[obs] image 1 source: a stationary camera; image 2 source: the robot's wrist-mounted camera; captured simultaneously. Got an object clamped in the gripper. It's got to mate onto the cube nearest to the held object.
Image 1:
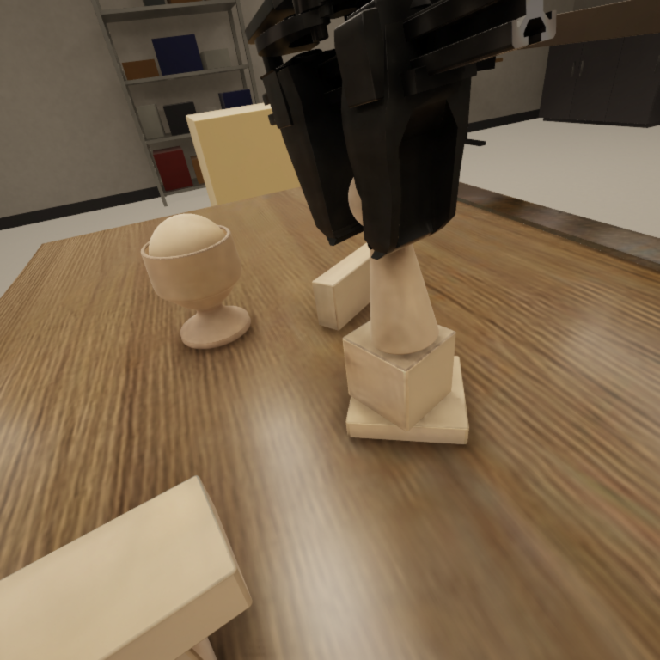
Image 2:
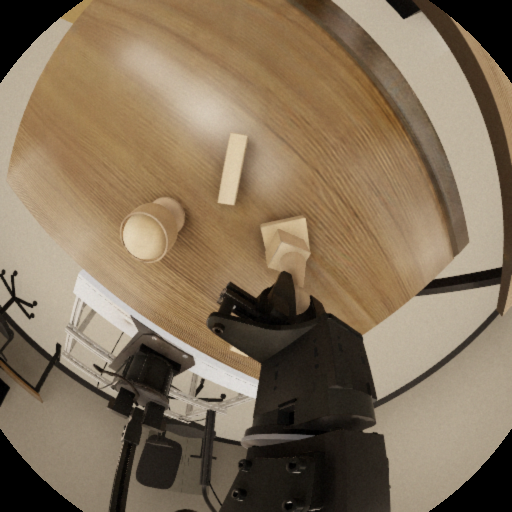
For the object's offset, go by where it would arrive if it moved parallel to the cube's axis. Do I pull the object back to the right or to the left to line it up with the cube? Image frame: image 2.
left
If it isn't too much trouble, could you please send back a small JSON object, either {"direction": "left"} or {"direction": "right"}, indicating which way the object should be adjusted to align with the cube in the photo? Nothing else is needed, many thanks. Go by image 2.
{"direction": "left"}
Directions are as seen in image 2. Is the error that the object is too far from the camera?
Yes
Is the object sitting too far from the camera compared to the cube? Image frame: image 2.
Yes
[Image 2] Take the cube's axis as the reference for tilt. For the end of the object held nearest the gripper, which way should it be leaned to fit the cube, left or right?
right
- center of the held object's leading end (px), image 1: (404, 334)
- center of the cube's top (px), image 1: (398, 334)
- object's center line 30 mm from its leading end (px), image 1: (392, 258)
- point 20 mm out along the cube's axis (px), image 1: (396, 286)
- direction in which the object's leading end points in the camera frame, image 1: [0.23, 0.82, 0.52]
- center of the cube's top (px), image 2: (289, 260)
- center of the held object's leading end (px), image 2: (292, 263)
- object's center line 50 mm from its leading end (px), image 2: (295, 300)
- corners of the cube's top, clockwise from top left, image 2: (281, 240), (311, 253), (295, 278), (266, 267)
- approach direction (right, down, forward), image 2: [-0.02, -0.49, 0.87]
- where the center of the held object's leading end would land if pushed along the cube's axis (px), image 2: (292, 262)
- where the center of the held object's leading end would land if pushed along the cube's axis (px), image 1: (404, 338)
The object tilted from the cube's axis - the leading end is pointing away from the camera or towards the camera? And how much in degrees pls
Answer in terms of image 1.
towards, 1 degree
